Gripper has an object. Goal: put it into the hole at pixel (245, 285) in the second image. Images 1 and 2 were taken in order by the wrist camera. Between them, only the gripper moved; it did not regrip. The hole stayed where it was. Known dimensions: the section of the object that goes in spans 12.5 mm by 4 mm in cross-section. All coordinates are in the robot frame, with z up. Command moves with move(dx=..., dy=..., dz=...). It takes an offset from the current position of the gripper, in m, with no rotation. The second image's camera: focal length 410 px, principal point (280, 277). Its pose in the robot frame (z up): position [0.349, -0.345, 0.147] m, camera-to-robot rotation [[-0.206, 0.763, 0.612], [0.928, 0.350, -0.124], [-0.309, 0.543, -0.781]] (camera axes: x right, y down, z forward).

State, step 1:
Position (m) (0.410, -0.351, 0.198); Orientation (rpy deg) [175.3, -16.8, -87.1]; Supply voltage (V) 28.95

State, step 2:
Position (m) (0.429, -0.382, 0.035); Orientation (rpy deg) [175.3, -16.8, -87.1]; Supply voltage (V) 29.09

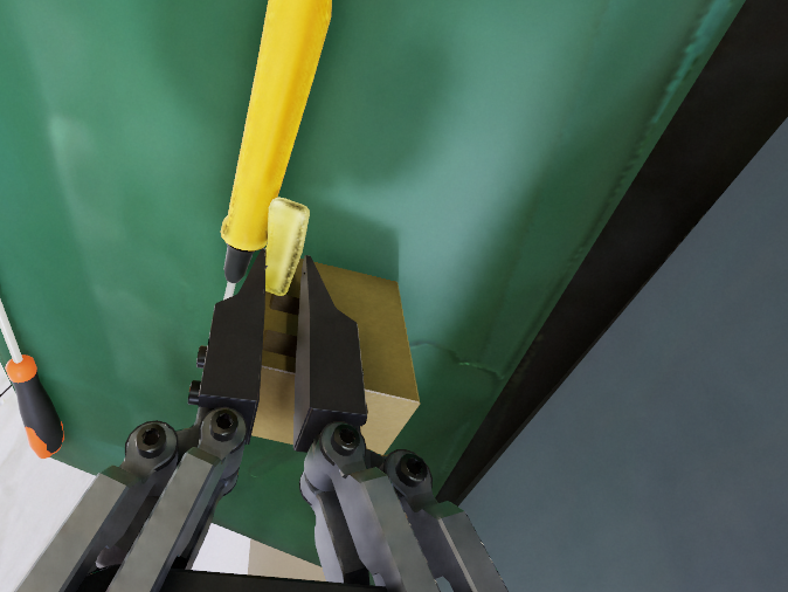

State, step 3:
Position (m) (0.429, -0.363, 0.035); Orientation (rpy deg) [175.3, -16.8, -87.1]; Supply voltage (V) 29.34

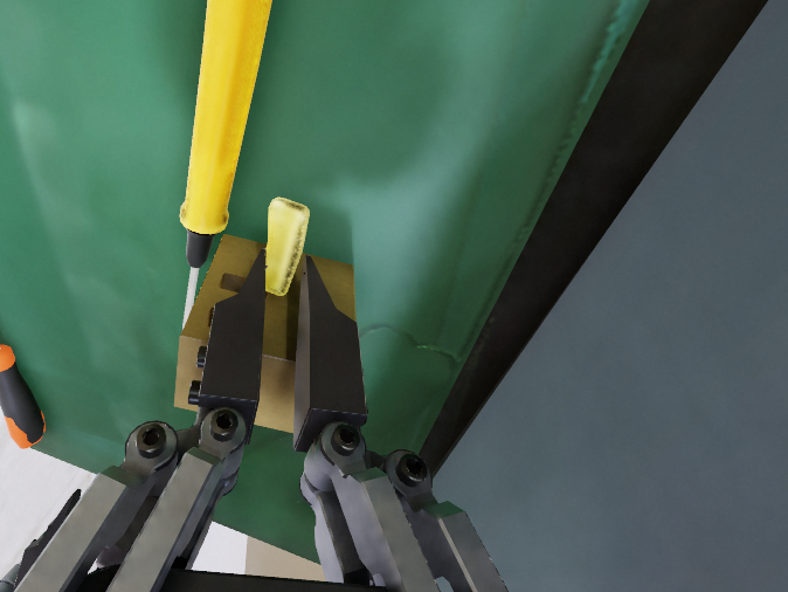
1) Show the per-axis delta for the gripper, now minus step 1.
(0.019, -0.012, -0.163)

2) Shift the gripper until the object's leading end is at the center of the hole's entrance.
move(dx=0.001, dy=-0.009, dz=0.002)

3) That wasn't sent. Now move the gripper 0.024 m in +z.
move(dx=0.000, dy=0.000, dz=0.024)
